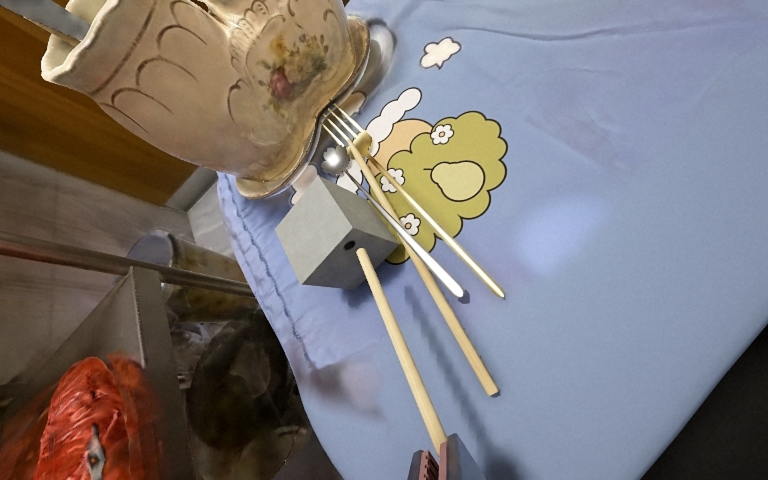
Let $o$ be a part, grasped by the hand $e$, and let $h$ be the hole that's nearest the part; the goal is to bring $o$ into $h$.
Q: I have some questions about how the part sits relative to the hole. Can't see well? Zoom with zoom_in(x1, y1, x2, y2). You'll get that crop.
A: zoom_in(330, 200, 430, 300)
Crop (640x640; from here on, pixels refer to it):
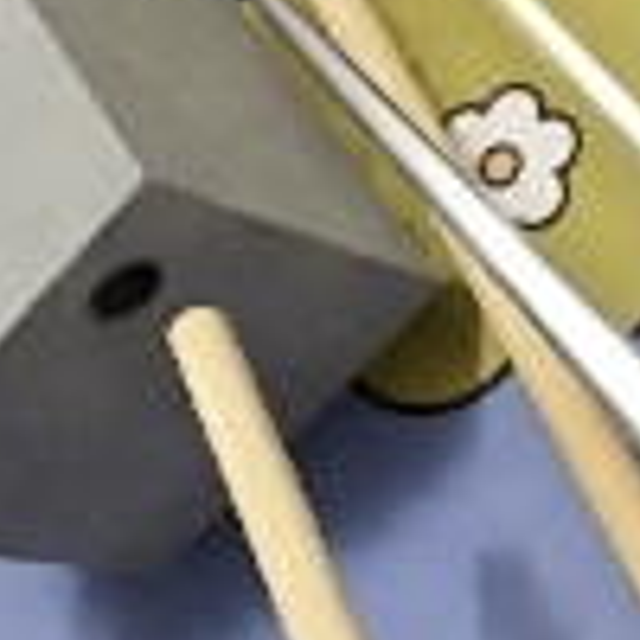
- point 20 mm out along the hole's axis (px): (226, 452)
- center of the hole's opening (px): (125, 291)
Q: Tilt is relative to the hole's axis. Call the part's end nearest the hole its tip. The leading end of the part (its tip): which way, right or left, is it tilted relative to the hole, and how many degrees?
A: Right, 9°
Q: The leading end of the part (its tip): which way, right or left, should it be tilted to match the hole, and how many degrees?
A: Left, 9°
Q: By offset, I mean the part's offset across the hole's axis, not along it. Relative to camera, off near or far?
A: Near
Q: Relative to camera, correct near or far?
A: Far
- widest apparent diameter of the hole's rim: 77 px
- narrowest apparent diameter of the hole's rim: 42 px
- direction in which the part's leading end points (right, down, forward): [-0.37, -0.76, 0.53]
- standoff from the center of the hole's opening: 9.6 mm
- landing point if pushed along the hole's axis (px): (145, 245)
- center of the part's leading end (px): (194, 320)
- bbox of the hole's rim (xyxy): [90, 263, 160, 318]
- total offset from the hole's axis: 6.0 mm
